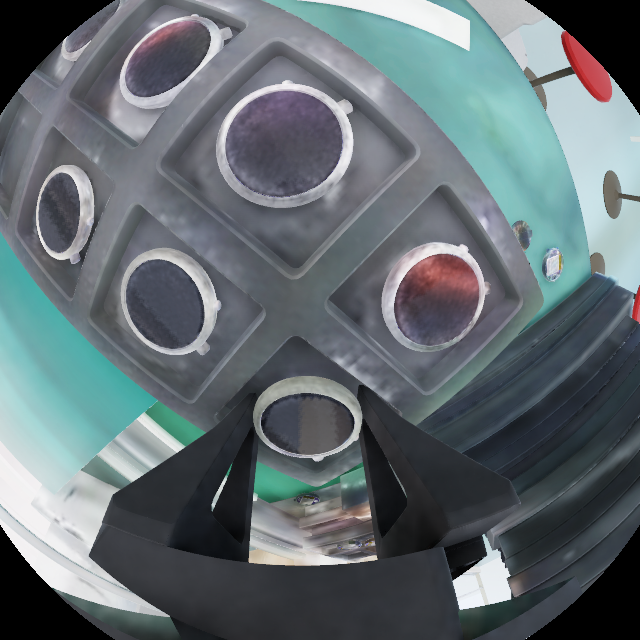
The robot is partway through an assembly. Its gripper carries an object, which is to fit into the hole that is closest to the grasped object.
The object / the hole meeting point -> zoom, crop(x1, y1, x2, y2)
crop(140, 160, 520, 540)
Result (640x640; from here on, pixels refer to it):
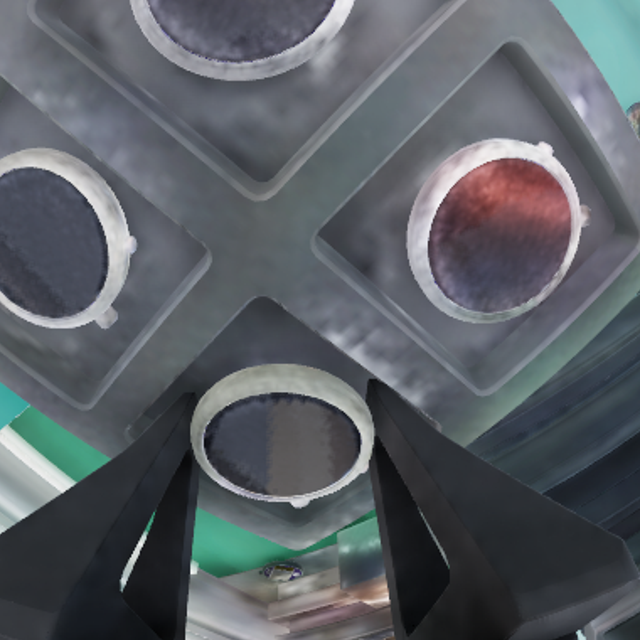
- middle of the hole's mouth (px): (281, 440)
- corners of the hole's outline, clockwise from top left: (260, 288), (446, 429), (295, 529), (119, 436)
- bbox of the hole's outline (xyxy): [119, 288, 446, 529]
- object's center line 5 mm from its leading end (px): (282, 443)
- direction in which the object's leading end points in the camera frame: [-0.03, -0.41, 0.91]
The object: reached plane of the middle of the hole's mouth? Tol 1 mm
yes
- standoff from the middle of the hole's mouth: 0.0008 m
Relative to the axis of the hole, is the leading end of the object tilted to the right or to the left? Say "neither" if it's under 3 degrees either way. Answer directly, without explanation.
neither
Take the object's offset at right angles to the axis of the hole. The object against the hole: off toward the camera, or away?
toward the camera
